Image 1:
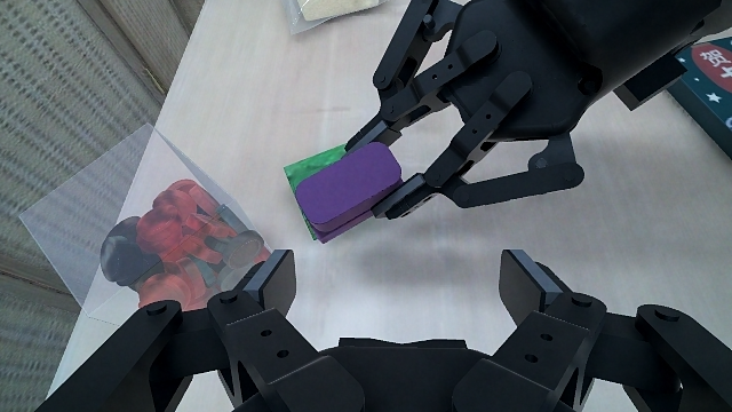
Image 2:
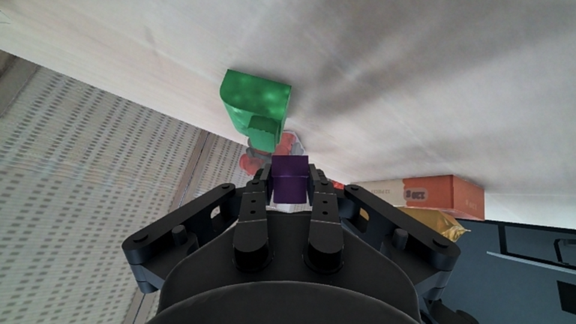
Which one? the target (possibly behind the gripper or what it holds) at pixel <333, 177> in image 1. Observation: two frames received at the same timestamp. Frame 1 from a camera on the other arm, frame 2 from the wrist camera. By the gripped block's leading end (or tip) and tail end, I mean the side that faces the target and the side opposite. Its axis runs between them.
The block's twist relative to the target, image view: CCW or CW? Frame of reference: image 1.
CCW
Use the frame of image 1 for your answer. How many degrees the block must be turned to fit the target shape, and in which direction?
5.1° clockwise
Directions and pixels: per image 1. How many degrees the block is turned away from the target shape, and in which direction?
5.1° counterclockwise
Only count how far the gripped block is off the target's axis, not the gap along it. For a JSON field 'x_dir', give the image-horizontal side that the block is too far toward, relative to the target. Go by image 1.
right
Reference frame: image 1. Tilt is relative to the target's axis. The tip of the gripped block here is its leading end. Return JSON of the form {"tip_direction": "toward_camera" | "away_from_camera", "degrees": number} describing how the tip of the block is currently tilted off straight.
{"tip_direction": "away_from_camera", "degrees": 14.2}
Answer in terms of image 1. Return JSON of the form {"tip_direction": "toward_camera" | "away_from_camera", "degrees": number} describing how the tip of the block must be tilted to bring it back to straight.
{"tip_direction": "toward_camera", "degrees": 14.2}
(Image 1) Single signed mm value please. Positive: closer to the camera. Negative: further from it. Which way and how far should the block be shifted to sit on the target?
-31
